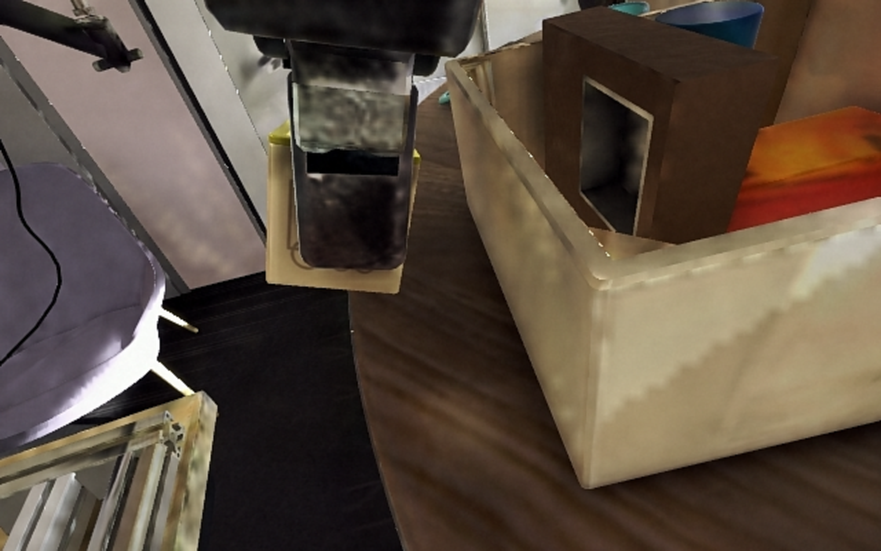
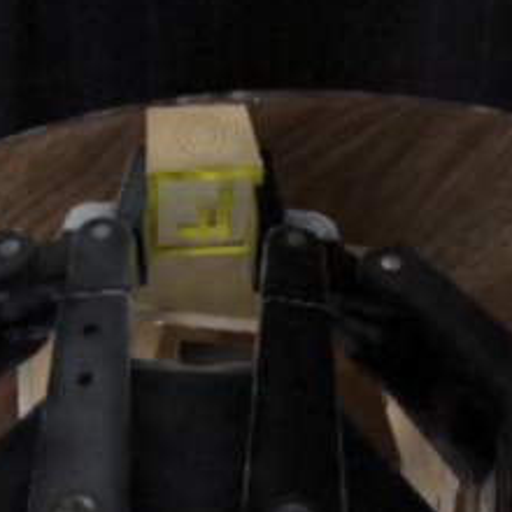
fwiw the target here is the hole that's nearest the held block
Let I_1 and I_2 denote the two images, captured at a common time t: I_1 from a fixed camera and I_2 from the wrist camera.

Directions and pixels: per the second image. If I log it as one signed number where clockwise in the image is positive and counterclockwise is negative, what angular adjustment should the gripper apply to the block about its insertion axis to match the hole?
12°

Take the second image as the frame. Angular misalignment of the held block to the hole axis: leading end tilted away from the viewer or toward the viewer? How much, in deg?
23° away

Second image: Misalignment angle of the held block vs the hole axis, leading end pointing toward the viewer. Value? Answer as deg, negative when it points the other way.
-23

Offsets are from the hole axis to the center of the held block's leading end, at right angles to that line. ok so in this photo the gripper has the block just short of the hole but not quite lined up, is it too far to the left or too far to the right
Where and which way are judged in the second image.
too far to the left

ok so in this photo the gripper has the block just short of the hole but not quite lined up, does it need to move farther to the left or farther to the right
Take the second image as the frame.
farther to the right

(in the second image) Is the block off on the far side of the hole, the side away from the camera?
No

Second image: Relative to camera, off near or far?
Near

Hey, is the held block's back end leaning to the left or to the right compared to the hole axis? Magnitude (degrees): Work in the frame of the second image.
0°
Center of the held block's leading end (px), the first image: (403, 210)
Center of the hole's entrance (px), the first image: (607, 163)
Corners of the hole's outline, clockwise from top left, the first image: (585, 80), (649, 120), (631, 248), (580, 191)
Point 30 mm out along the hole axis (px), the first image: (499, 189)
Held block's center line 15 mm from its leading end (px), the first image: (339, 202)
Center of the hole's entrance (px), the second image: (220, 374)
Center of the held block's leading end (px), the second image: (197, 215)
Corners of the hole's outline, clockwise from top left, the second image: (180, 339), (270, 349), (271, 417), (162, 404)
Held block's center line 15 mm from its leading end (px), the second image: (197, 176)
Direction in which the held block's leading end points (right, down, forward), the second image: [0.00, 0.82, 0.57]
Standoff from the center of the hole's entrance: 0.0558 m
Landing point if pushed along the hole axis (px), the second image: (191, 382)
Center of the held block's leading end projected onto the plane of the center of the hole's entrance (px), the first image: (626, 156)
